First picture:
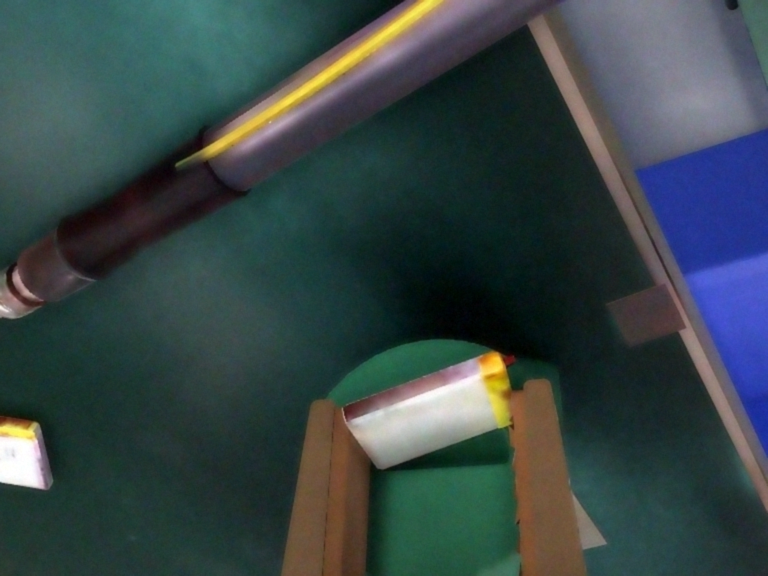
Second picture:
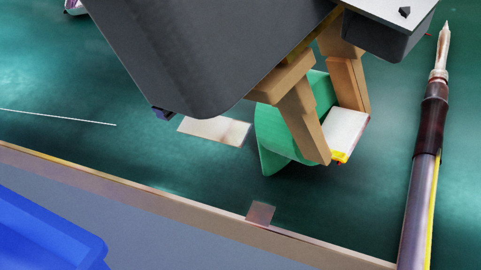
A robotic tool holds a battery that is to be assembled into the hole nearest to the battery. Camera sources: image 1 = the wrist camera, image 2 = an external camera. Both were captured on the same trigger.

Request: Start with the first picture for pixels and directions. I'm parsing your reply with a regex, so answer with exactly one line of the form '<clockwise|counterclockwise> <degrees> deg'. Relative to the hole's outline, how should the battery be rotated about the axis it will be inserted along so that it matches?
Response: clockwise 16 deg
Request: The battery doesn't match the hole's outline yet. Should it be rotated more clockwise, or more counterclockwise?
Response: It should be rotated more clockwise.
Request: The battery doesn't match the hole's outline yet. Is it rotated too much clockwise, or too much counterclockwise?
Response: It's rotated too much counterclockwise.
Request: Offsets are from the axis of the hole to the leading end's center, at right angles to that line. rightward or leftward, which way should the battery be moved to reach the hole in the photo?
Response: leftward
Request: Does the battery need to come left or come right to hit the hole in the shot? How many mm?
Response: Left, 4 mm
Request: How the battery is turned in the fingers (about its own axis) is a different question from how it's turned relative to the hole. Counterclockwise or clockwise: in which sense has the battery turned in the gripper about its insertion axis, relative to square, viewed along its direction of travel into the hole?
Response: Counterclockwise
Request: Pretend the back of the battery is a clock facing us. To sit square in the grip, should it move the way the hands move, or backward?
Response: It should move the way the hands move, 17°.
